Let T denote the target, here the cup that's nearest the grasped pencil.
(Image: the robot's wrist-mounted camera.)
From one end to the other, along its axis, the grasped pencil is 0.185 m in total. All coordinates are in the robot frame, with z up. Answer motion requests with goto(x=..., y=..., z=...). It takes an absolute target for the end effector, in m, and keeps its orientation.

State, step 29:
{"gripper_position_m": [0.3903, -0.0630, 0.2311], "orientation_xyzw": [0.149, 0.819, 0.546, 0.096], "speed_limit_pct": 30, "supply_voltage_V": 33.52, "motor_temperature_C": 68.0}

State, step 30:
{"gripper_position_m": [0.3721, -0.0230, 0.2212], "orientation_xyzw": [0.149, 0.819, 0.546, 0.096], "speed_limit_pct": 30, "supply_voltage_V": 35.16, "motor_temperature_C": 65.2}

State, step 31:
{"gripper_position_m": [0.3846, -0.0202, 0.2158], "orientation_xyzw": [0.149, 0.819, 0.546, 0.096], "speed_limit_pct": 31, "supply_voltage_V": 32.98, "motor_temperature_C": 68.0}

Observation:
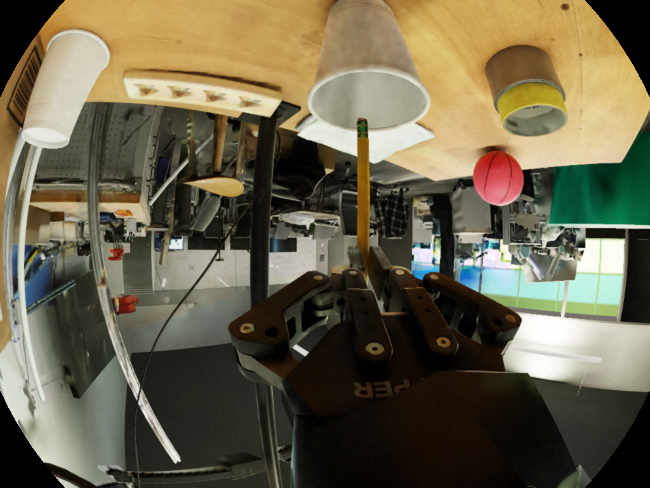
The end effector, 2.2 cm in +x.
goto(x=0.4066, y=-0.0202, z=0.2158)
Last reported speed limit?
31%
